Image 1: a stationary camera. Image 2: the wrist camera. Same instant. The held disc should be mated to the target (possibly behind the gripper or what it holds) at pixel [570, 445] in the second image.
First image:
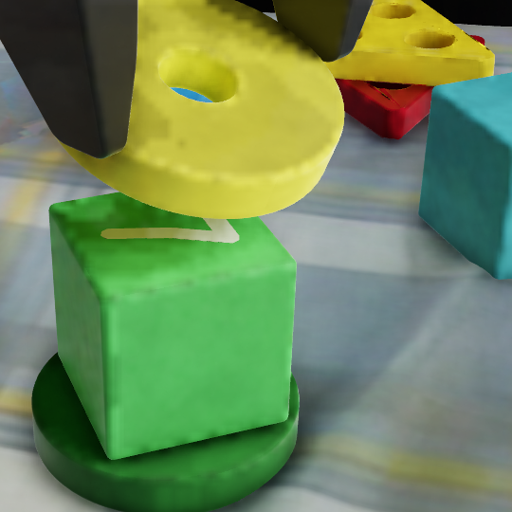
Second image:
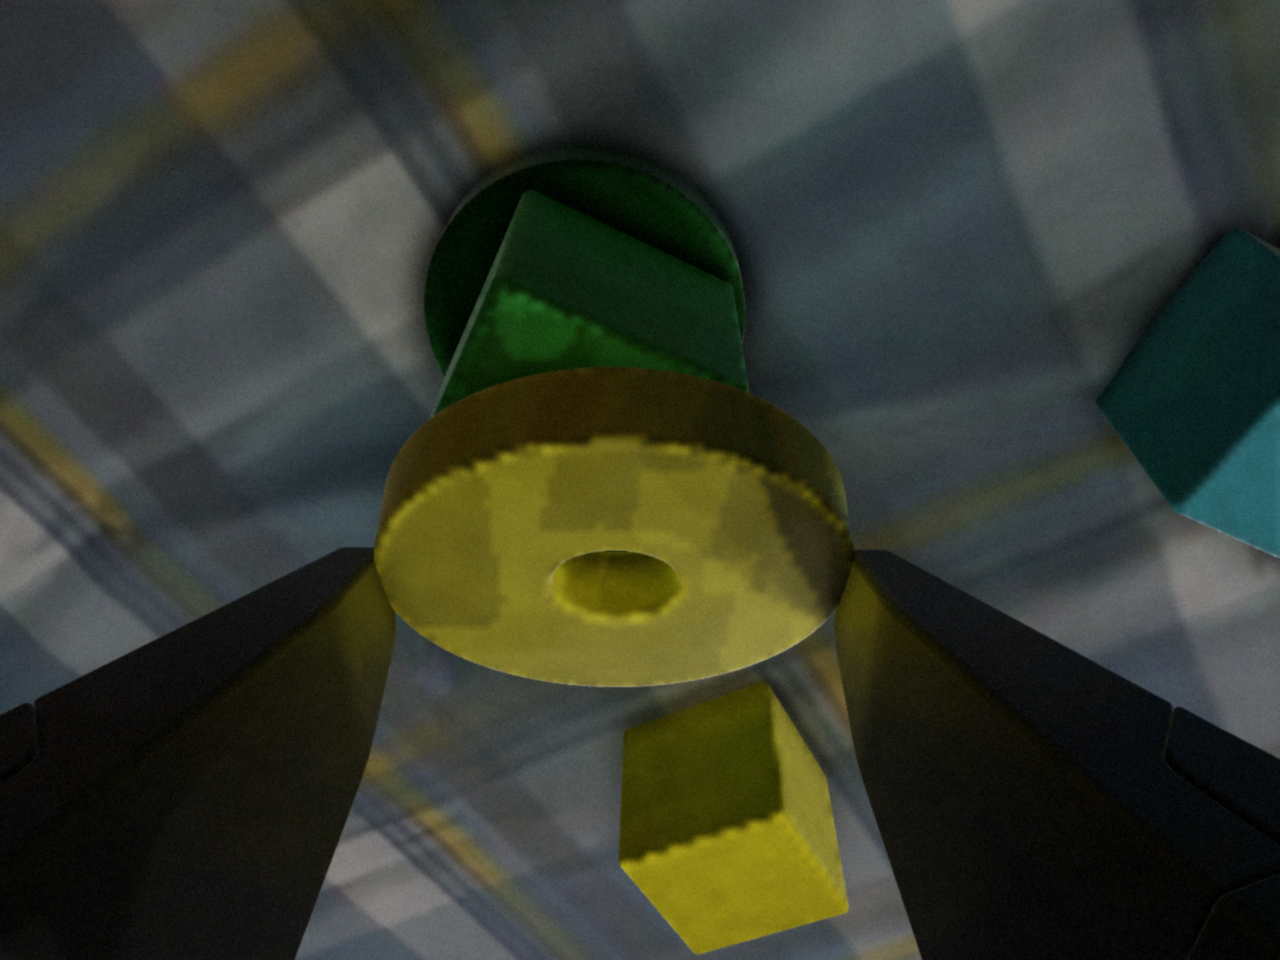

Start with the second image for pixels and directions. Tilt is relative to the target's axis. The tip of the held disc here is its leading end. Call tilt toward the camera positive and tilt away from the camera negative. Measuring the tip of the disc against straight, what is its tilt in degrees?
+20°
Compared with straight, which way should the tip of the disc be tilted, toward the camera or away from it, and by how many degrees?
Away from the camera, 20°
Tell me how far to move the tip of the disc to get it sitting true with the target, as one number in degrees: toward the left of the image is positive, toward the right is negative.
-3°
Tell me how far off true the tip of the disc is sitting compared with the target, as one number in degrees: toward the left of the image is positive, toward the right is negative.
3°
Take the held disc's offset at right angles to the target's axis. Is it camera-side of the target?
Yes.
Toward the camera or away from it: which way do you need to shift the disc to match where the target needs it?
Away
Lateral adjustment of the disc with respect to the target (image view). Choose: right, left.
Left
